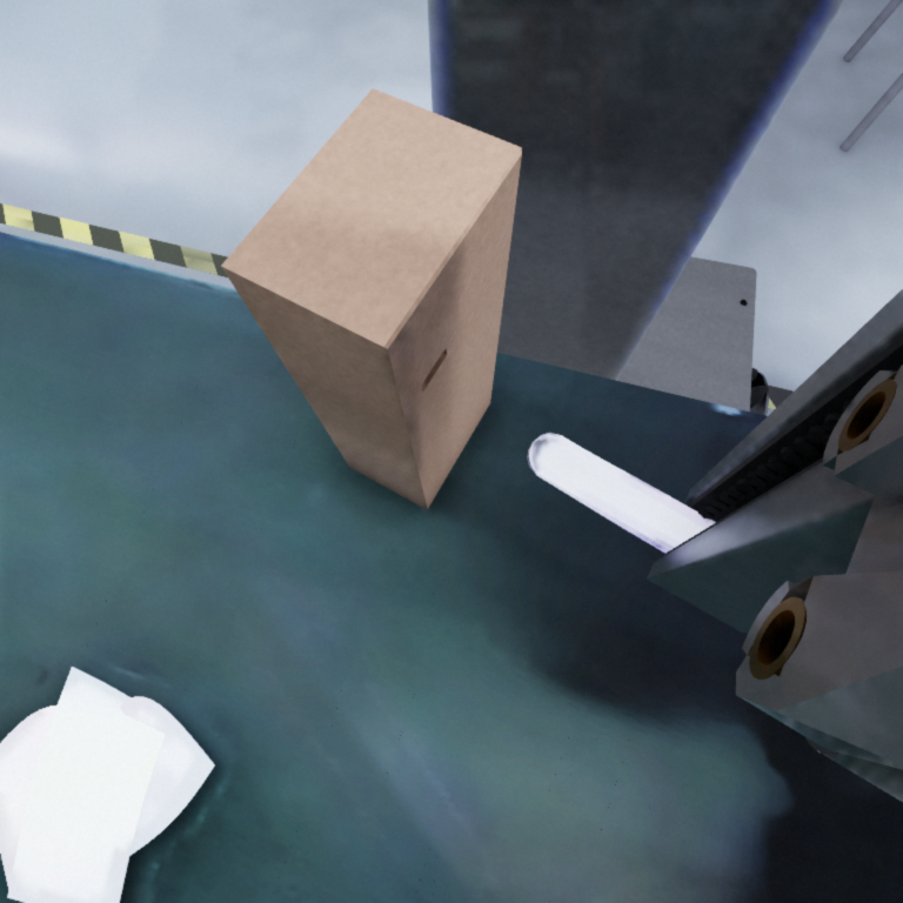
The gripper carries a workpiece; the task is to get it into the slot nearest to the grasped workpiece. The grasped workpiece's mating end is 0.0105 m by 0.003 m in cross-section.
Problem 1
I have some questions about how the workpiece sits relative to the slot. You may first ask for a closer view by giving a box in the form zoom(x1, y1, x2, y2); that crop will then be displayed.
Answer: zoom(290, 110, 720, 540)
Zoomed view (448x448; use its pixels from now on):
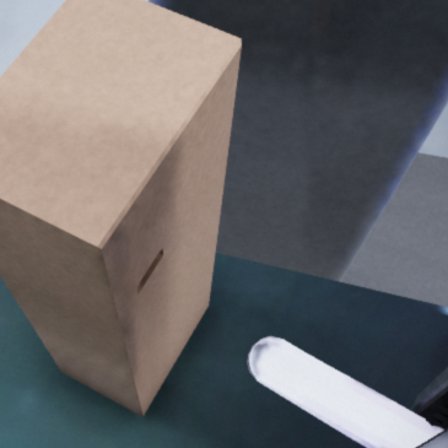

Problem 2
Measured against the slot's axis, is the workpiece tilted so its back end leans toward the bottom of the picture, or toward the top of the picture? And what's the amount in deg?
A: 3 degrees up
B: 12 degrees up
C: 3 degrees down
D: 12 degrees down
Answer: C

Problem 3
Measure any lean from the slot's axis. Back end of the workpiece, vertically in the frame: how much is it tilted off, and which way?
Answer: 3°, down

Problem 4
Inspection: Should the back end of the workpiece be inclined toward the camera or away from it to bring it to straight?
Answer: The back end should be inclined 8° toward the camera.

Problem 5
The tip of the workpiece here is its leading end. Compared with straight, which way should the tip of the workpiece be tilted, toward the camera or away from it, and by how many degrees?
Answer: Away from the camera, 8°

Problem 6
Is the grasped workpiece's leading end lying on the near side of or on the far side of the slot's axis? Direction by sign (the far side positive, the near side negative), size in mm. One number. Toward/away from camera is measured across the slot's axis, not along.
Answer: 0

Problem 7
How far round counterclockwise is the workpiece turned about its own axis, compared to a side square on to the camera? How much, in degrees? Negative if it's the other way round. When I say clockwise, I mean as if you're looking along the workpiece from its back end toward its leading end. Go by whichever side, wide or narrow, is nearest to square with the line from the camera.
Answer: -20
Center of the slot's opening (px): [150, 270]
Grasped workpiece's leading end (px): [252, 348]
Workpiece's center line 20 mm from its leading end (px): [334, 396]
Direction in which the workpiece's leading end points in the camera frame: [-0.86, -0.51, 0.04]
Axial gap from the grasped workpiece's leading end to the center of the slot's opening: 28 mm
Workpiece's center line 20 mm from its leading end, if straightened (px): [339, 393]
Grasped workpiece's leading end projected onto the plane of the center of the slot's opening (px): [140, 292]
